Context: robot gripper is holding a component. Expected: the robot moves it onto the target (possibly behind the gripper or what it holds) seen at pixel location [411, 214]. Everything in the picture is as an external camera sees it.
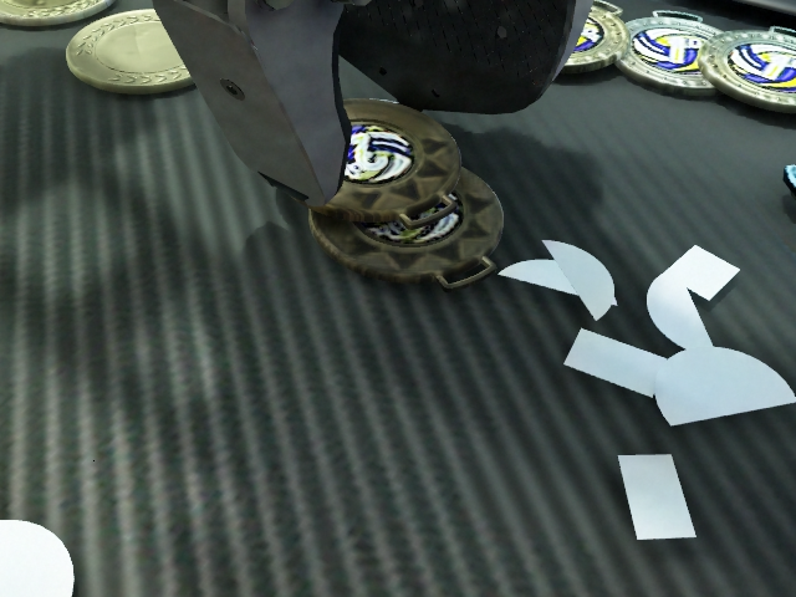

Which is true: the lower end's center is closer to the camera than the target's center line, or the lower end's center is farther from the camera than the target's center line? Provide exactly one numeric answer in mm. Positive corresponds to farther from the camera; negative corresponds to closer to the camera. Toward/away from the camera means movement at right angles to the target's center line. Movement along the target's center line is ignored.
+10.7
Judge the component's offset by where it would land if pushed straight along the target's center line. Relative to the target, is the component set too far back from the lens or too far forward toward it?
Too far back from the lens, 10.7 mm.
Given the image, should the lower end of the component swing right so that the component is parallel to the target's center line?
Yes
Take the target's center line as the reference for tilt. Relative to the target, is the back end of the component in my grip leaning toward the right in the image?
Yes
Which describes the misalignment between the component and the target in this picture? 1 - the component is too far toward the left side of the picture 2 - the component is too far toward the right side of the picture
1
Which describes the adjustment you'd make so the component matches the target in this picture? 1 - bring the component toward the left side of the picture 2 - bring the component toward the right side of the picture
2
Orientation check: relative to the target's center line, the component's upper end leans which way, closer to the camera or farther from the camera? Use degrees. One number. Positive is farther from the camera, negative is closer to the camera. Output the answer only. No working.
-1
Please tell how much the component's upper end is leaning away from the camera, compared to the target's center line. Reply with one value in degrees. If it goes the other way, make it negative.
-1
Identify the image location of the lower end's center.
(371, 164)
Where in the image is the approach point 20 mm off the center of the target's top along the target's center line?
(417, 125)
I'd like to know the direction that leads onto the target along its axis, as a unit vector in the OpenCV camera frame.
[-0.04, 0.70, 0.71]
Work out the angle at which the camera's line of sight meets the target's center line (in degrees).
51°
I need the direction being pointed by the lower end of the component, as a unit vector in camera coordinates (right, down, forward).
[-0.08, 0.69, 0.72]
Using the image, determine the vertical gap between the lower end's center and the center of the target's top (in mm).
3.2 mm
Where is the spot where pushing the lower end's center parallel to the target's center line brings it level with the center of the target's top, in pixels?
(370, 177)
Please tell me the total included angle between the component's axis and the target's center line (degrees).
2°
